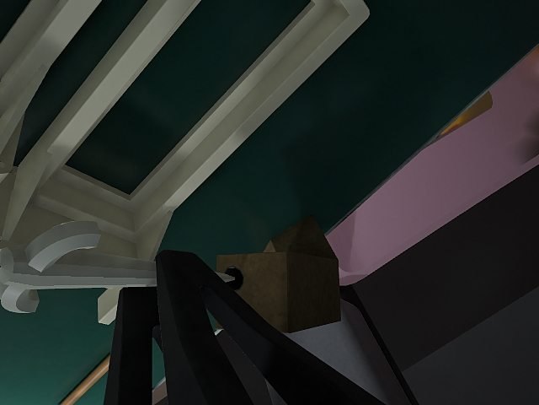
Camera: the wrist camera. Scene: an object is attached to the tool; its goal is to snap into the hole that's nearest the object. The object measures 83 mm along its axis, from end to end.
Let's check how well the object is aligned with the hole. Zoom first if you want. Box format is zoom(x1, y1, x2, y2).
zoom(190, 240, 290, 340)
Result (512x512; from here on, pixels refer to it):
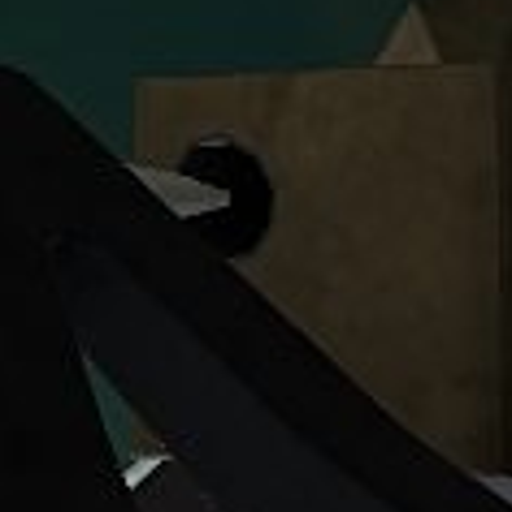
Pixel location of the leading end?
(225,198)
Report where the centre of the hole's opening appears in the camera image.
(221,197)
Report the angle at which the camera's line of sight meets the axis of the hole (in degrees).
34°
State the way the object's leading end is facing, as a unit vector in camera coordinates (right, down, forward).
[0.50, 0.19, 0.84]
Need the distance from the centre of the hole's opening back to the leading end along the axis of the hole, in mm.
1.9 mm
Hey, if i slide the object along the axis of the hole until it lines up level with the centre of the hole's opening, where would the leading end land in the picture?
(239,199)
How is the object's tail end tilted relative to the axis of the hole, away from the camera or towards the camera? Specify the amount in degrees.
Away, 2°
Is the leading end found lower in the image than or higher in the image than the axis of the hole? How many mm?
Lower, 0.1 mm
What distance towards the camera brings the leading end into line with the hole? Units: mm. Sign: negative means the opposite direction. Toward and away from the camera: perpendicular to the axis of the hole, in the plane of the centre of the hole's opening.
-1.6
